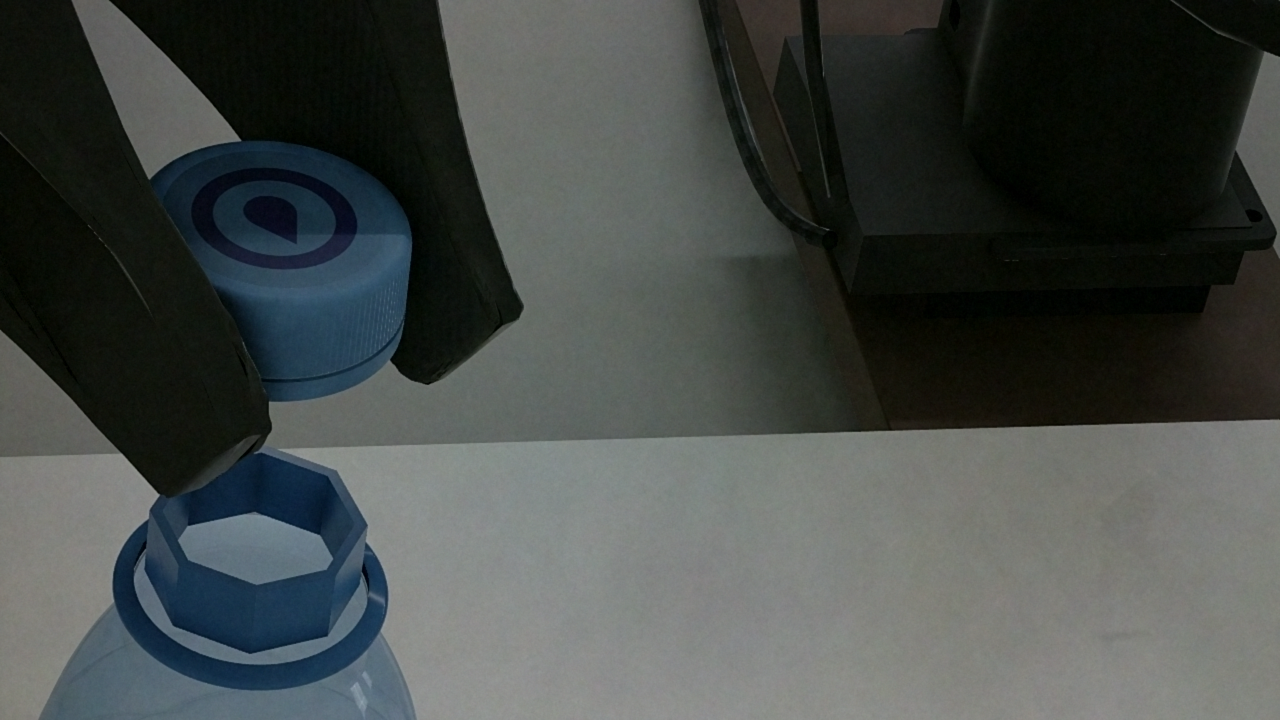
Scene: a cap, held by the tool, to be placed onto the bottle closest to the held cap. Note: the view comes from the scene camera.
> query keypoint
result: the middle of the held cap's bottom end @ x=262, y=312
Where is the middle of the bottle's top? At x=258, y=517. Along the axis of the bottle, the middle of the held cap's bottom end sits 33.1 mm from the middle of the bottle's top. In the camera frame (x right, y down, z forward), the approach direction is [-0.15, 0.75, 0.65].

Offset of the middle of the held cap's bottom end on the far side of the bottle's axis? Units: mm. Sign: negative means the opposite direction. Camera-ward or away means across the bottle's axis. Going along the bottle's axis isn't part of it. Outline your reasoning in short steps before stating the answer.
Leading end at x=262, y=312, bottle at x=258, y=517
Gap along the axis ≈ 33.1 mm
Pushed straight on, it lands at x=239, y=526
Its miss has a component of 11.7 px towards the camera
Scale that way ≈ 5.88 px/mm
Offset = 11.7 / 5.88 = 2.0 mm
So: -2.0
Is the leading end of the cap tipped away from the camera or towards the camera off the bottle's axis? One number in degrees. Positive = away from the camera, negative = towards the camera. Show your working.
If it were straight, the cap would be seen about 50° from end-on
It's seen about 51° from end-on
Its upper end leans 51 - 50 = 1° away from the camera, so its leading end points towards the camera
So: -1
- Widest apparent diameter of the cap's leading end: 282 px
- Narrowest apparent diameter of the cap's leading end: 174 px
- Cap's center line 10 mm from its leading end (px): x=271, y=241
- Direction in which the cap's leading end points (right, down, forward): [-0.16, 0.77, 0.62]
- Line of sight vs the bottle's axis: 47°
